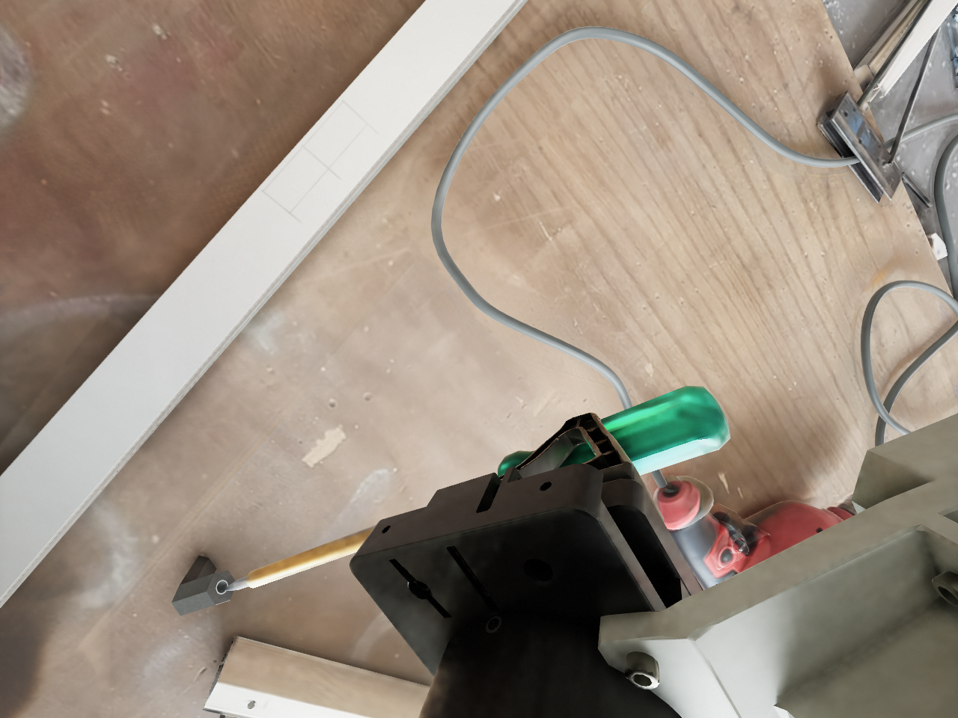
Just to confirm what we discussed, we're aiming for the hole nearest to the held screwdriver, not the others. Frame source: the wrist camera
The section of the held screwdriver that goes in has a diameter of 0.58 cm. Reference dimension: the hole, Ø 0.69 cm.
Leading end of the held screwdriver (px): [225, 589]
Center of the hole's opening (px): [222, 587]
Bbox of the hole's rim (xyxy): [216, 580, 227, 593]
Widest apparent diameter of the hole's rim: 12 px
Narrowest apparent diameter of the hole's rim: 10 px
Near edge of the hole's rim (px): [216, 588]
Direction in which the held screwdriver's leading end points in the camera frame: [-0.84, 0.42, 0.34]
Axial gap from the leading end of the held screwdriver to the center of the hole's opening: 2 mm
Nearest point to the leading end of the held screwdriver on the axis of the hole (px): [224, 586]
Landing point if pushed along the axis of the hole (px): [223, 590]
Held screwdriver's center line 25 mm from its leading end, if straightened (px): [255, 579]
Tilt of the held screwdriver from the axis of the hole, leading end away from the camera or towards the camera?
Away
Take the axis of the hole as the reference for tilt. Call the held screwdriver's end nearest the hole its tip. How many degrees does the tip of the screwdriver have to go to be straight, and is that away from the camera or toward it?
5°, toward the camera
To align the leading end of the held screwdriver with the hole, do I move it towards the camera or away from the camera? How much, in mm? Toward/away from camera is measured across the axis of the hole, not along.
1 mm towards
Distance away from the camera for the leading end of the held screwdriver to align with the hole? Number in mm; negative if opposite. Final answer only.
-1
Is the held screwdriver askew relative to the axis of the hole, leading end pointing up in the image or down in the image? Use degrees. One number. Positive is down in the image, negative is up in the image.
1
